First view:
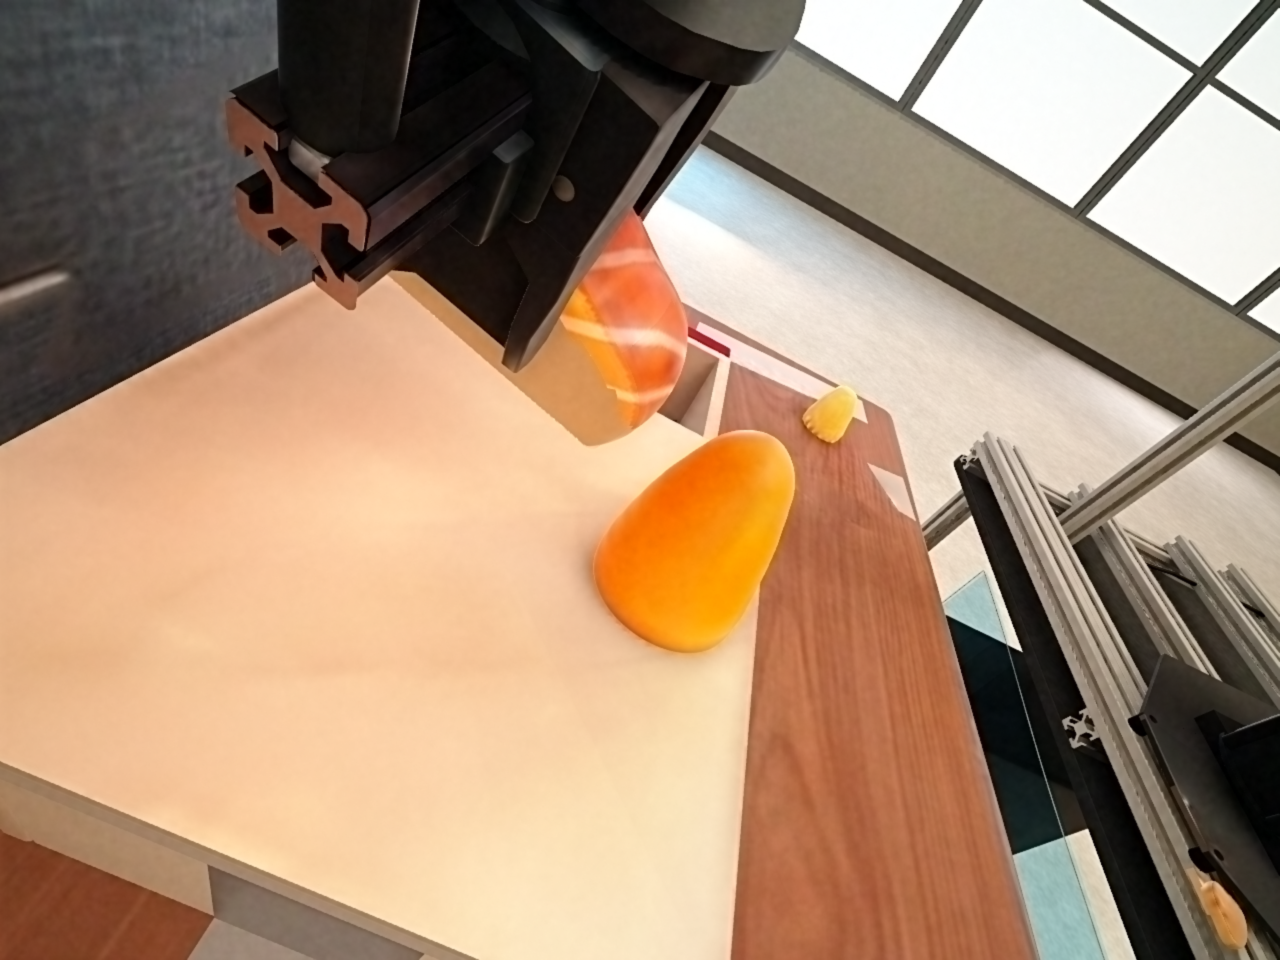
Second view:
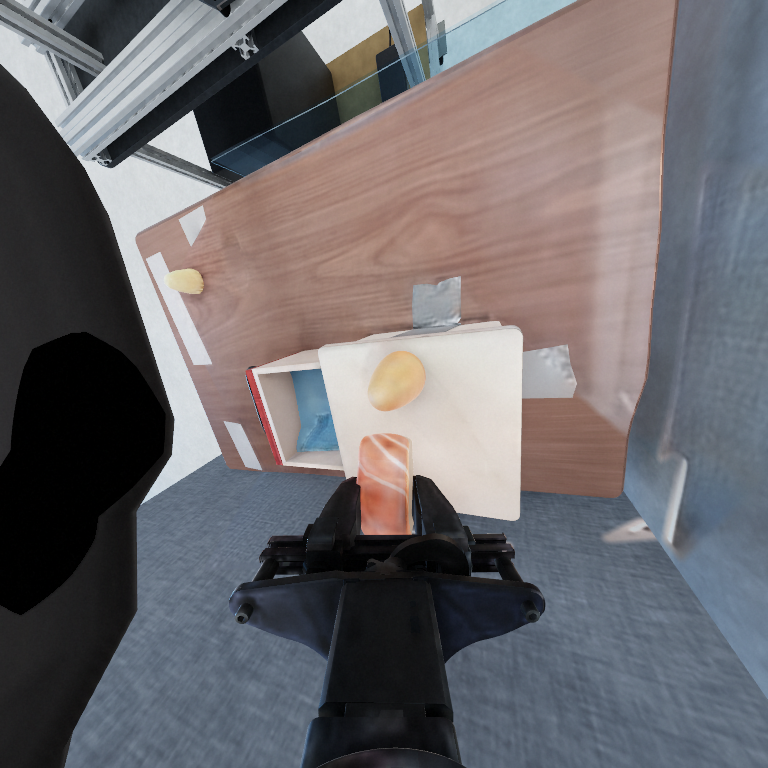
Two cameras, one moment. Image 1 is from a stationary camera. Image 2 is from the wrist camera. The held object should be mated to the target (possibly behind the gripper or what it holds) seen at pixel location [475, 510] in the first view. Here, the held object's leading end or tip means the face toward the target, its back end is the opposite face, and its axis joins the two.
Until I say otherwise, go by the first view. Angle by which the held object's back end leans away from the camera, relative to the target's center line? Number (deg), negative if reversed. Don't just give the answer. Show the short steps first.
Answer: If it were straight, the held object would be seen about 60° from end-on
It's seen about 50° from end-on
Its back end leans 60 - 50 = 10° towards the camera, so its leading end points away from the camera
=> -10
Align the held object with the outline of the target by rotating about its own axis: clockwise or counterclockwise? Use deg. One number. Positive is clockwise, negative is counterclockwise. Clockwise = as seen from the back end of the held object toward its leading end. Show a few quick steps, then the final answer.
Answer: Across its leading end, its midline runs from [398, 213] to [622, 415]
Matched to the target, that would run from [397, 214] to [623, 414]
So it's rolled about 1° clockwise
=> -1
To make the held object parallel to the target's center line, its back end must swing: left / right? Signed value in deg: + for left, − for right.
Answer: 16
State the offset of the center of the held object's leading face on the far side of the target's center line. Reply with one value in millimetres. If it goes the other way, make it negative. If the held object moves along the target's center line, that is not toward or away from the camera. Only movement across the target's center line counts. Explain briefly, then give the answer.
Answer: The first view: leading end at [518, 321], target at [475, 510]
The second view: leading end at [391, 475], target at [415, 432]
Let g be the gap along the axis, d the offset away from the first view's camera, and s the offset to the right in the first view
s ≈ -4.7 mm
In the first view it looks 34.8 mm out along the axis: 0.67 g + 0.74 d + 0.02 s = 34.8
In the second view it looks -2.2 mm across the axis (right is positive): -0.77 d - 0.64 s = -2.2
Solving: g = 44.6 mm, d = 6.8 mm
=> 6.8
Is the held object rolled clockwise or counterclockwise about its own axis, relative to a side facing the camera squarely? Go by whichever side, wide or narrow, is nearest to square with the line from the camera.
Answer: Clockwise
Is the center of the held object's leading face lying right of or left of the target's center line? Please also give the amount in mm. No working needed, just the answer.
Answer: 4.7 mm left
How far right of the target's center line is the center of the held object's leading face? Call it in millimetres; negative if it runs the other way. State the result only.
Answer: -4.7
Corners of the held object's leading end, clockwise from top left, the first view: [344, 246], [442, 186], [643, 376], [596, 463]
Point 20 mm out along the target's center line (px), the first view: [499, 447]
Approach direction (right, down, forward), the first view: [-0.41, 0.67, 0.62]
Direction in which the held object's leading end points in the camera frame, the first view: [-0.63, 0.42, 0.66]
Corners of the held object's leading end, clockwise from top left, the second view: [367, 434], [412, 434], [415, 519], [370, 515]
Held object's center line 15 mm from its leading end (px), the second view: [385, 485]
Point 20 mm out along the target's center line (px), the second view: [408, 447]
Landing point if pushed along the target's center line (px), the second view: [409, 439]
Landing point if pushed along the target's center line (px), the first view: [462, 483]
